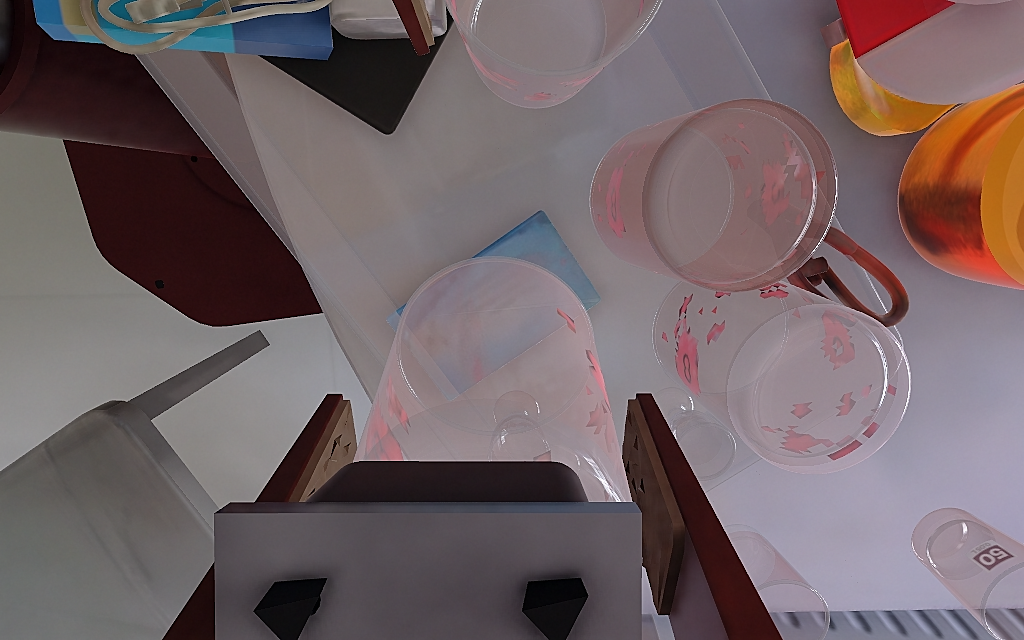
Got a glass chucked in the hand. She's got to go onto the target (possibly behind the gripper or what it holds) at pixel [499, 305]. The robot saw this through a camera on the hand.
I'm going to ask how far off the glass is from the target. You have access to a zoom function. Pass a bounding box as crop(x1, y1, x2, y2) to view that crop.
crop(350, 80, 800, 530)
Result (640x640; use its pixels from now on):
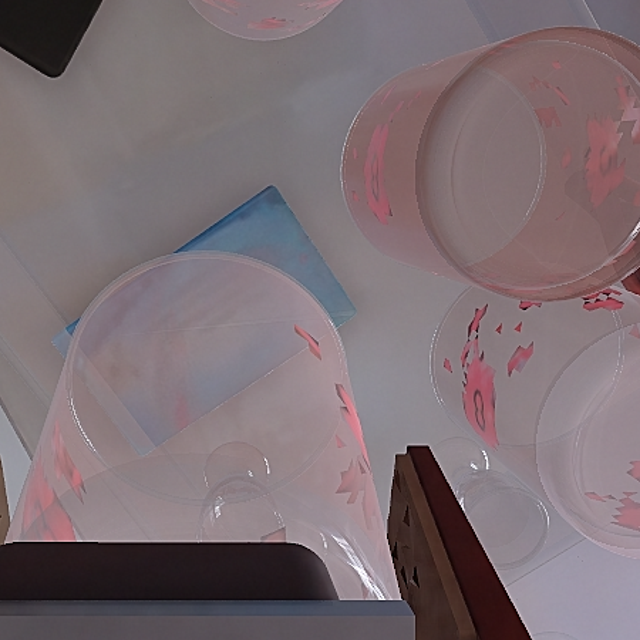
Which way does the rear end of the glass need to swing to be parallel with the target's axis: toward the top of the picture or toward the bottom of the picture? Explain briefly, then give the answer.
Leading end at [206, 385]
50 mm back along its center line: [201, 509]
If it were straight, that would be at [202, 463]
The difference has a component of 47.0 px toward the bottom of the picture
At about 5.23 px/mm, that's 47.0 / 5.23 = 9.0 mm
Its rear end leans asin(9.0 / 50) = 10° that way, so its leading end points toward the top of the picture
Answer: up
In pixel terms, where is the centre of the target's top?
[212, 320]
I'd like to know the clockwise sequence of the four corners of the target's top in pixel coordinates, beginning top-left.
[63, 328], [273, 181], [361, 313], [155, 450]
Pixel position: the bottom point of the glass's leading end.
[208, 503]
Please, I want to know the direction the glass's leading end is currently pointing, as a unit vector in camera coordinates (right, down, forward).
[-0.01, -0.39, 0.92]
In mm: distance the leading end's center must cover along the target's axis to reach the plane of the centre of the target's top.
Unclear from nearly end-on: probably 63 to 90 mm. A look from the side would help.
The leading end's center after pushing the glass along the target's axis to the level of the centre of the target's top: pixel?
[209, 322]
